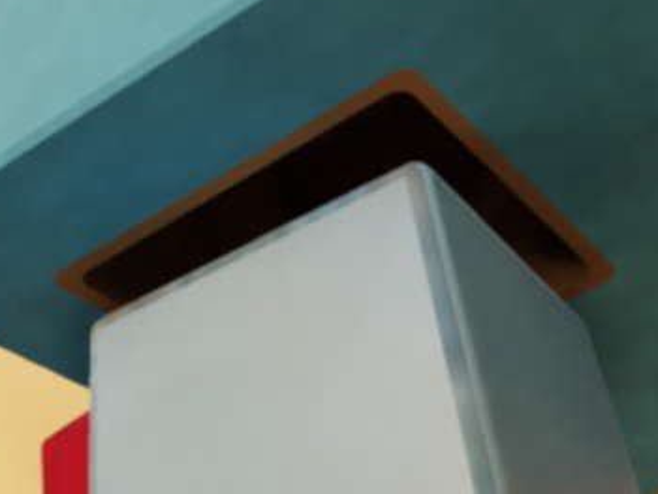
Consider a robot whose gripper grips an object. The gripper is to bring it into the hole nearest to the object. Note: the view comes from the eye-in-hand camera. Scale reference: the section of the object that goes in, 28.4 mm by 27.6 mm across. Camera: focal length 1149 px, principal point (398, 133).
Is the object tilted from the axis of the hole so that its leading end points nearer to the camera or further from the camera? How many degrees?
Nearer, 1.2°

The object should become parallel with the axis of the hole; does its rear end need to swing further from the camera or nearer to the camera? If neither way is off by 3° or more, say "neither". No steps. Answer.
neither

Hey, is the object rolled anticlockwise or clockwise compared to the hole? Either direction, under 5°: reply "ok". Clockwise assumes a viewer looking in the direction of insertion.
ok

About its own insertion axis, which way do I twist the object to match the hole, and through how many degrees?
Counterclockwise, through 2.8 degrees.

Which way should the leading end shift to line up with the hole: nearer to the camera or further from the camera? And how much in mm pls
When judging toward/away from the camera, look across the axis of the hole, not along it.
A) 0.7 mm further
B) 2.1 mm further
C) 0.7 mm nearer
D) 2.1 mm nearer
D

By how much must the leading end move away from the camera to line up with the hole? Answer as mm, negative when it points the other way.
-2.1

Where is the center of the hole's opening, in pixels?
(352, 276)

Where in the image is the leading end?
(352, 317)

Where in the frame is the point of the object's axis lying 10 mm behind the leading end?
(371, 437)

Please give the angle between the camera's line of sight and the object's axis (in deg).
57.9°

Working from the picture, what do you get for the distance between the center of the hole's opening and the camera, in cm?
8.8 cm

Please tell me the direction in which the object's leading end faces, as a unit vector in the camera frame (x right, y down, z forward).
[-0.16, -0.74, 0.65]

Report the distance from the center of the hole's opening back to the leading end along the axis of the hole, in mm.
2.2 mm

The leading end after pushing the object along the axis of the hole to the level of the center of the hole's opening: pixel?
(348, 293)

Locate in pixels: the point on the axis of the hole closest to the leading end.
(356, 300)
